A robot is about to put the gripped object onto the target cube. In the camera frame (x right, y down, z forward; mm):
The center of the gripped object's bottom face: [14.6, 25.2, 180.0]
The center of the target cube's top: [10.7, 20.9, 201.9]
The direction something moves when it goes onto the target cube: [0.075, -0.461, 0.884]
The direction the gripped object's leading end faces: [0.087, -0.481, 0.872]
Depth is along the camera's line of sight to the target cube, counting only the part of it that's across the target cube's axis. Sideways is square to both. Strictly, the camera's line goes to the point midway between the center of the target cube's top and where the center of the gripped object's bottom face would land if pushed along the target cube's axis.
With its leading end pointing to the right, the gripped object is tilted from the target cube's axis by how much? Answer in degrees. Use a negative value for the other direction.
1
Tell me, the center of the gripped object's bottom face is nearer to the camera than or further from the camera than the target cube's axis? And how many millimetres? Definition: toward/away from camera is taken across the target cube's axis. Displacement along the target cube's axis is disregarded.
6.3 mm nearer
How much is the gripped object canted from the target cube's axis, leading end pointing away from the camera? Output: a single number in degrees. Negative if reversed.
-1
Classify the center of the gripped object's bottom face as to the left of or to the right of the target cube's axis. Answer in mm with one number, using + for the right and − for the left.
5.6
